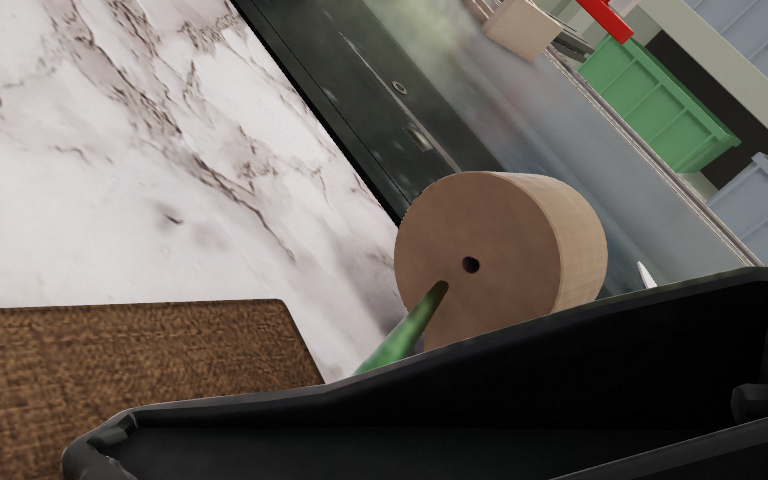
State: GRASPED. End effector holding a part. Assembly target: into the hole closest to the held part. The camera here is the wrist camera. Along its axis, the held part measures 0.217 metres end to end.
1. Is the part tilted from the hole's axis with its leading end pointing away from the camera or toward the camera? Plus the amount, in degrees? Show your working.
Leading end at (443, 283)
30 mm back along its center line: (407, 337)
If it were straight, that would be at (365, 302)
The difference has a component of 27.5 px toward the camera
At about 4.35 px/mm, that's 27.5 / 4.35 = 6.3 mm
Its back end leans asin(6.3 / 30) = 12° that way, so its leading end points away from the camera
Answer: 12 degrees away
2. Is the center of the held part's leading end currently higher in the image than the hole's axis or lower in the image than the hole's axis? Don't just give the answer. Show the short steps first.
Leading end at (443, 283), hole at (470, 265)
Gap along the axis ≈ 15.3 mm
Pushed straight in, it lands at (474, 276)
Its miss has a component of 11.9 px down in the image
Scale that way ≈ 4.07 px/mm
Offset = 11.9 / 4.07 = 2.9 mm
Answer: Lower
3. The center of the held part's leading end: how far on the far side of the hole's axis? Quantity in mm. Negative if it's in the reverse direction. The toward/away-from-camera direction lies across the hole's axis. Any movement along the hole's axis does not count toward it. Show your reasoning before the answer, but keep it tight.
Leading end at (443, 283), hole at (470, 265)
Gap along the axis ≈ 15.3 mm
Pushed straight in, it lands at (474, 276)
Its miss has a component of 0.8 px toward the camera
Scale that way ≈ 3.63 px/mm
Offset = 0.8 / 3.63 = 0.2 mm
Answer: -0.2
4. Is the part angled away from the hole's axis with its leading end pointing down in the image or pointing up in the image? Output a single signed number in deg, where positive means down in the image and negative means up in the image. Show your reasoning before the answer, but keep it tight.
Leading end at (443, 283)
30 mm back along its center line: (407, 337)
If it were straight, that would be at (365, 302)
The difference has a component of 42.1 px down in the image
At about 5.4 px/mm, that's 42.1 / 5.4 = 7.8 mm
Its back end leans asin(7.8 / 30) = 15° that way, so its leading end points up in the image
Answer: -15
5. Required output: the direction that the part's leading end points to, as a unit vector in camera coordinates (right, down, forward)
[0.31, -0.27, 0.91]
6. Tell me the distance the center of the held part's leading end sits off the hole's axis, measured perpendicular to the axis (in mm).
2.9
